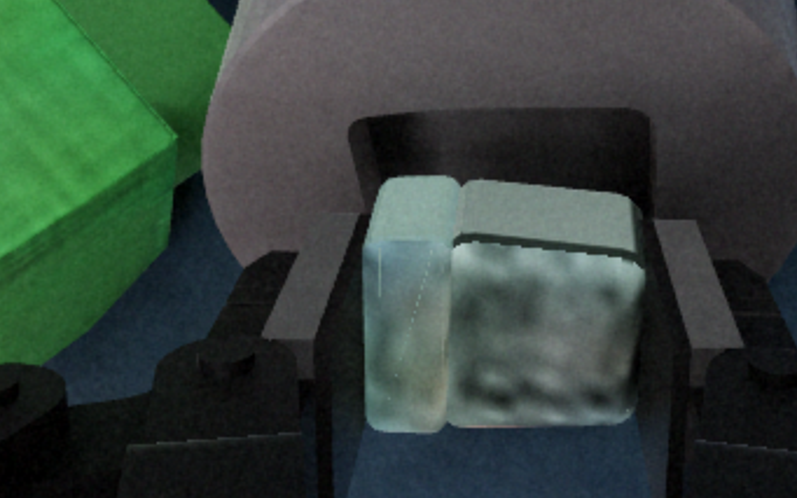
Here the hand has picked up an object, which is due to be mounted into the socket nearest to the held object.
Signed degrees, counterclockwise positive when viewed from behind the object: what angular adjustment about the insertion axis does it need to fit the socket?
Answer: +8
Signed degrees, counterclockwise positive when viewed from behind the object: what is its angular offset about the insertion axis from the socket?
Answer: -8
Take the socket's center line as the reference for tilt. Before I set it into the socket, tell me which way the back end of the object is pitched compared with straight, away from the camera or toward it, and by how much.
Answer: Toward the camera by 21°
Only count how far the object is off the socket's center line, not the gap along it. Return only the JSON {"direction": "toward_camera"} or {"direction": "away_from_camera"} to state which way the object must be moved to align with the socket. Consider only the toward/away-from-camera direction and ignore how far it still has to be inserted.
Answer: {"direction": "toward_camera"}
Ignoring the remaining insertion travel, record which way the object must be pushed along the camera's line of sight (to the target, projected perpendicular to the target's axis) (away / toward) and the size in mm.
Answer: Toward, 5.9 mm
